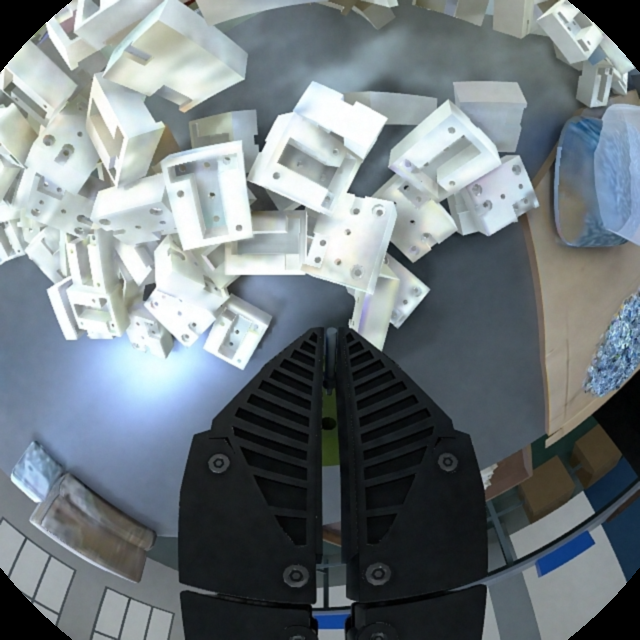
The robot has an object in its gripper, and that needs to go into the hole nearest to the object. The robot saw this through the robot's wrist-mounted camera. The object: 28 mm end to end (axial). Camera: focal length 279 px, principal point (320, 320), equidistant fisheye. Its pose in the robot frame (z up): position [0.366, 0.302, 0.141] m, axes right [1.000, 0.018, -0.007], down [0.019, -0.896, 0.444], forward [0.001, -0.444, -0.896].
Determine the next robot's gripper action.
Tilt the object's back end 6° away from the camera, pivoting on its leading end. Move the object 6.9 mm away from the camera. Then slide it straight in.
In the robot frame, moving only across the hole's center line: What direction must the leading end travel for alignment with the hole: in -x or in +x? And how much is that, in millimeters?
+x, 0.6 mm
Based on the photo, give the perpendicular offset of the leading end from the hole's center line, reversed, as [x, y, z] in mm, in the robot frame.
[0.6, 0.0, -6.9]
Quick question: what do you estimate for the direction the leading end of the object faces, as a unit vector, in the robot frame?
[0.00, -0.99, -0.11]
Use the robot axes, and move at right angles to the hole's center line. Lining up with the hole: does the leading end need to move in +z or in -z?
-z
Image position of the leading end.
(328, 392)
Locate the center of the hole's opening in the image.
(327, 423)
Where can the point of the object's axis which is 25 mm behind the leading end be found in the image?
(332, 338)
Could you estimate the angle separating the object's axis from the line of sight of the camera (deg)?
43°
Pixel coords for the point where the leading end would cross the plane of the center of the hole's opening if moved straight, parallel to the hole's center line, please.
(326, 435)
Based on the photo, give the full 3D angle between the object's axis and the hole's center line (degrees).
6°
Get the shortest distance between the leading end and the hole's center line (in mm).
6.9 mm
